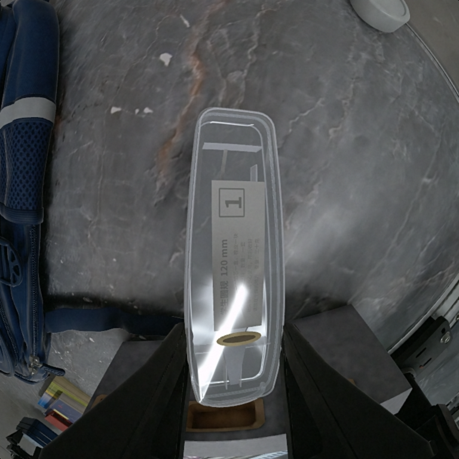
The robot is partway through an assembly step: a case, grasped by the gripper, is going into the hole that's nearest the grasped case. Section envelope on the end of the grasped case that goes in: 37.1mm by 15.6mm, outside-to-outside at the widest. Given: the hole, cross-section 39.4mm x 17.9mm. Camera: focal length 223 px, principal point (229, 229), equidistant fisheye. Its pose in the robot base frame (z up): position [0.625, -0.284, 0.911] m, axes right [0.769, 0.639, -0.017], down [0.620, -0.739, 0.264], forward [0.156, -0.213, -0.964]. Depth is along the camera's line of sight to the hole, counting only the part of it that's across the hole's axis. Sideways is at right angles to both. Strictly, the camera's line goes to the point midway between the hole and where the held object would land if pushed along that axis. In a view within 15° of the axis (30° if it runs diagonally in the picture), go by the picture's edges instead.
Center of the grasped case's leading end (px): (233, 404)
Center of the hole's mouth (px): (219, 415)
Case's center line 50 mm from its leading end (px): (234, 332)
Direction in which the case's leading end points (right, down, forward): [0.00, 1.00, 0.08]
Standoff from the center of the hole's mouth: 2.7 mm
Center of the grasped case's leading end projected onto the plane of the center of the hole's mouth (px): (234, 406)
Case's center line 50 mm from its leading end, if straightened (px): (207, 346)
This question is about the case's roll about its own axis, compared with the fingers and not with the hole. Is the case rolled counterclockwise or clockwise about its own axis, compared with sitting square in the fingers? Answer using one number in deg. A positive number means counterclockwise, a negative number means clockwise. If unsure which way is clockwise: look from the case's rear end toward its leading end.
14
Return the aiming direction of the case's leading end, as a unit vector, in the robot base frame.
[0.63, -0.75, 0.18]
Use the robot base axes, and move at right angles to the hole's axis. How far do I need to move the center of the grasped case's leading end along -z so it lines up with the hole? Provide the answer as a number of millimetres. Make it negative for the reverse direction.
-5.2
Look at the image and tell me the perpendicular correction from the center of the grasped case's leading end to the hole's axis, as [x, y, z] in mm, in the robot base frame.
[-5.0, -6.6, 5.2]
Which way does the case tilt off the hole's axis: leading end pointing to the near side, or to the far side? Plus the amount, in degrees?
Near side, 5°
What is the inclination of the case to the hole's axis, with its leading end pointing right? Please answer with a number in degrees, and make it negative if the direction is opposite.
-16
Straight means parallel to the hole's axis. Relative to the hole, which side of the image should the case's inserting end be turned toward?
Right
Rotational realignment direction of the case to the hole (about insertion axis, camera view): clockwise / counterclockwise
clockwise
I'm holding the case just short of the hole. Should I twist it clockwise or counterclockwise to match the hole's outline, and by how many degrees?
Clockwise, 15 degrees.
